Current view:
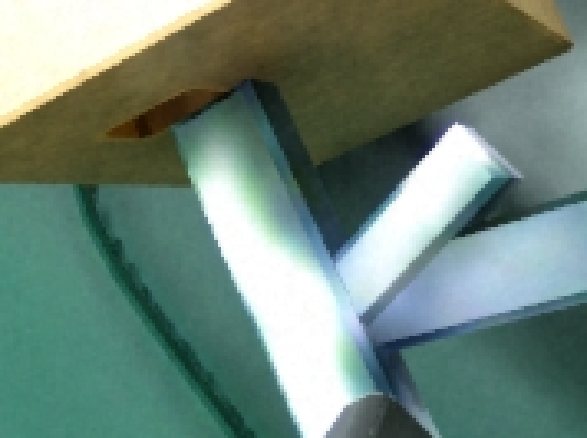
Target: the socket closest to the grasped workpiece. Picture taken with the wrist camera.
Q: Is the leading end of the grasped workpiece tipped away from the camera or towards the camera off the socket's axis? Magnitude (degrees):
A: 2° away
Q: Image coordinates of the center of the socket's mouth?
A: [167, 114]
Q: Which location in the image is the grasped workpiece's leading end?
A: [222, 103]
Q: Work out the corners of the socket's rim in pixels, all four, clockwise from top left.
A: [98, 135], [192, 87], [233, 94], [144, 139]
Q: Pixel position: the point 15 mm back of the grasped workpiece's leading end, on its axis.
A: [281, 258]
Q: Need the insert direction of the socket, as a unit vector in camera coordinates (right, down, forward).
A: [-0.33, -0.92, 0.21]
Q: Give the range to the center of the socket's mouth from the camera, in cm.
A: 10.1 cm
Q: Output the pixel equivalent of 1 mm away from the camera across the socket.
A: 2.9
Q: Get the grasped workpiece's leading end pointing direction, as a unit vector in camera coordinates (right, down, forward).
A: [-0.34, -0.91, 0.25]
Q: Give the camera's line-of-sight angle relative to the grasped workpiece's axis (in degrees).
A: 73
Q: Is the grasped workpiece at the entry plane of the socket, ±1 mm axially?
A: yes
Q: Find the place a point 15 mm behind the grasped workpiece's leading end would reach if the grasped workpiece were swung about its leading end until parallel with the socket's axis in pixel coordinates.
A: [279, 259]
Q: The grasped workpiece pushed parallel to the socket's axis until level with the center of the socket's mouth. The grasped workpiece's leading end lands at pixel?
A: [220, 96]
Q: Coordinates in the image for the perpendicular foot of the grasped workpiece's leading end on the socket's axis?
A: [169, 121]
